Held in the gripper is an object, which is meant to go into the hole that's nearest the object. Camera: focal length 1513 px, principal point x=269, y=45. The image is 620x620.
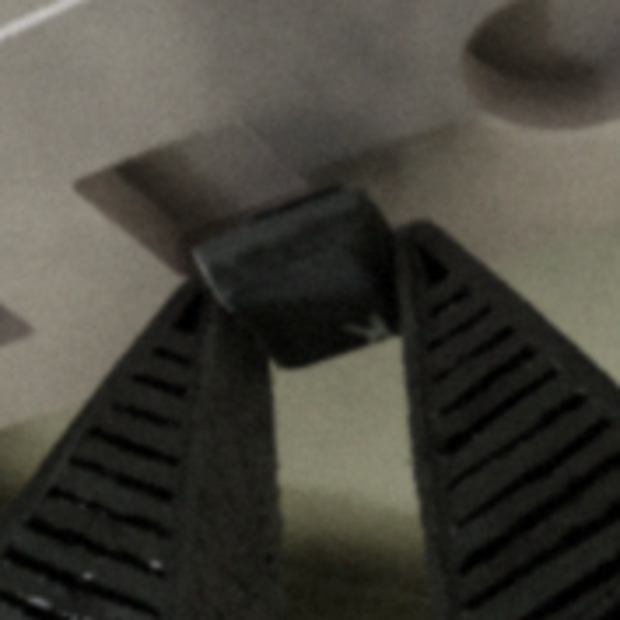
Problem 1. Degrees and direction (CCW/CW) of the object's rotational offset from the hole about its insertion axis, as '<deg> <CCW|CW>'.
4 CW

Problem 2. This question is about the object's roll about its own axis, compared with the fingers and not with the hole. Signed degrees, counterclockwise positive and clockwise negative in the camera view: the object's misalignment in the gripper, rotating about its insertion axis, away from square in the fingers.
9°

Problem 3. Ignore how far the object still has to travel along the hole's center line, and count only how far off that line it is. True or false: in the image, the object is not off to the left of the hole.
True

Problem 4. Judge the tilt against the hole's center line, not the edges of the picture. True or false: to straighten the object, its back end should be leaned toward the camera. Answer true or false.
false
